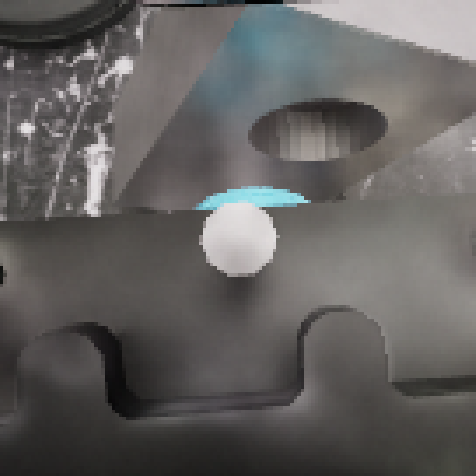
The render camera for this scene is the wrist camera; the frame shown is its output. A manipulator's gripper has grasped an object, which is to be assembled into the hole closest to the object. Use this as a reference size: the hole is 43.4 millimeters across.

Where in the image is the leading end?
(253, 210)
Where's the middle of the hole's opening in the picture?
(318, 133)
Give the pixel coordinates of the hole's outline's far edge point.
(316, 160)
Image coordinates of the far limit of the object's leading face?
(258, 233)
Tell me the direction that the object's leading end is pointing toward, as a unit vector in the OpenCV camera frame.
[-0.07, -0.94, 0.35]
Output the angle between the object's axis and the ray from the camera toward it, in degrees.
65°
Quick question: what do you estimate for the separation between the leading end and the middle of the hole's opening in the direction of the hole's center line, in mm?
25.6 mm
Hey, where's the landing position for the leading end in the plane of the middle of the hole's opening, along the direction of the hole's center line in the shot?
(249, 129)
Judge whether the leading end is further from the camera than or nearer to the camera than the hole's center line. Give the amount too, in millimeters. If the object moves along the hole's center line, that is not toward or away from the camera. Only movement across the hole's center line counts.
Can't tell exactly from this view: somewhere between 13.0 mm nearer and 2.0 mm nearer. I'd look again from closer, or from another side.
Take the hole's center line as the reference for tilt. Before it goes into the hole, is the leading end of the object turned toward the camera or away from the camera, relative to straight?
away
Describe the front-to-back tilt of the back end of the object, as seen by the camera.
Leaning toward the camera
